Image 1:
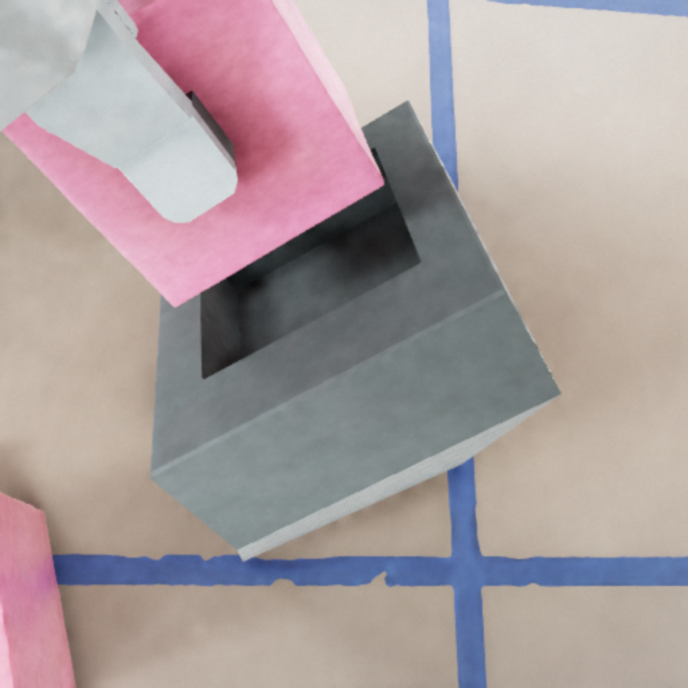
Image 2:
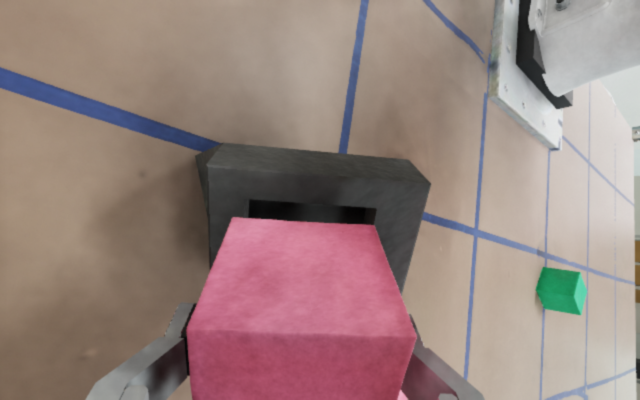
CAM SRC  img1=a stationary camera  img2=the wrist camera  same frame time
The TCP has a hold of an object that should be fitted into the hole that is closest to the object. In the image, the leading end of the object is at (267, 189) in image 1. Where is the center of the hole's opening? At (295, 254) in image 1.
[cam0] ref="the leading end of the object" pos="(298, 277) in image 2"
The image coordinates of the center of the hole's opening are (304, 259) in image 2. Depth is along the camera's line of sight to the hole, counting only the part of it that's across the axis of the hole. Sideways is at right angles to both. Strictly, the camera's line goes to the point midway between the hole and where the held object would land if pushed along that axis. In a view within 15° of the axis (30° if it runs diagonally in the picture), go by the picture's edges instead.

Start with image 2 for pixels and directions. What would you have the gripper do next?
Shift the object 2.9 mm to the right and 3.8 mm away from the viewer. Then guide it straight in.

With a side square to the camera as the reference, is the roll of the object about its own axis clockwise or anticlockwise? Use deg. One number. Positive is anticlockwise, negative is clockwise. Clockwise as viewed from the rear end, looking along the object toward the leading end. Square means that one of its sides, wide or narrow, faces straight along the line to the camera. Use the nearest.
-4
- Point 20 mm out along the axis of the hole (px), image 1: (254, 200)
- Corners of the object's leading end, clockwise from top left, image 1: (176, 192), (346, 84), (386, 185), (174, 312)
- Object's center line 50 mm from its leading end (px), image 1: (141, 24)
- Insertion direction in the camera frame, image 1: [0.49, 0.63, 0.61]
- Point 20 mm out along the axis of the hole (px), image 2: (304, 285)
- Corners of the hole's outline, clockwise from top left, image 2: (241, 197), (376, 208), (356, 311), (240, 305)
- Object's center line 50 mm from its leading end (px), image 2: (297, 382)
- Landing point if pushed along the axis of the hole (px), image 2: (298, 253)
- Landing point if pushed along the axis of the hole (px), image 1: (305, 241)

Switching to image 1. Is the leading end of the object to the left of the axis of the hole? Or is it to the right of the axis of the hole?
Right

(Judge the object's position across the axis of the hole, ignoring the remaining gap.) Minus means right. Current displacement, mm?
-4.2 mm
